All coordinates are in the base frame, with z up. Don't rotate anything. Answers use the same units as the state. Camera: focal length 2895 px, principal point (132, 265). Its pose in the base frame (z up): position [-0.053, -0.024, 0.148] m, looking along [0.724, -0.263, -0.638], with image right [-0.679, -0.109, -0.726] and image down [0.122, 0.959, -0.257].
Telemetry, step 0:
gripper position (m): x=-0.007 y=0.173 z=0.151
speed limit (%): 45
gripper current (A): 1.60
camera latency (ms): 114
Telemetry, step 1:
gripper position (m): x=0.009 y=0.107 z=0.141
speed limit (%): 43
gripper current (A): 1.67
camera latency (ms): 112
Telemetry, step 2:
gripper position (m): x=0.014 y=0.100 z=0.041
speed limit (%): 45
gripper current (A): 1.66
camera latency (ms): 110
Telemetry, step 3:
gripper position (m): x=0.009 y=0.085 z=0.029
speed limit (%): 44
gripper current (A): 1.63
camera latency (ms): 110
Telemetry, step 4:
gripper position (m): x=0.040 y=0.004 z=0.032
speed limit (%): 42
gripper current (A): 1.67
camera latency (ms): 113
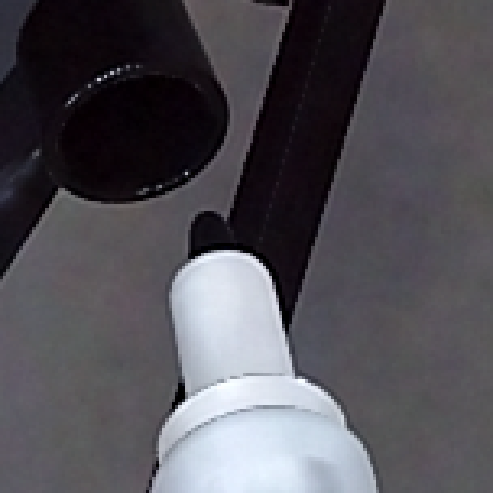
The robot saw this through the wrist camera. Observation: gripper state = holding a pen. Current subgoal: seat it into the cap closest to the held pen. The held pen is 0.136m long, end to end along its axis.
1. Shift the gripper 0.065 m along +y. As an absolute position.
x=0.040 y=0.069 z=0.032

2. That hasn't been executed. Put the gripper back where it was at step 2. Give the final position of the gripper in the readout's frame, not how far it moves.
x=0.014 y=0.100 z=0.041
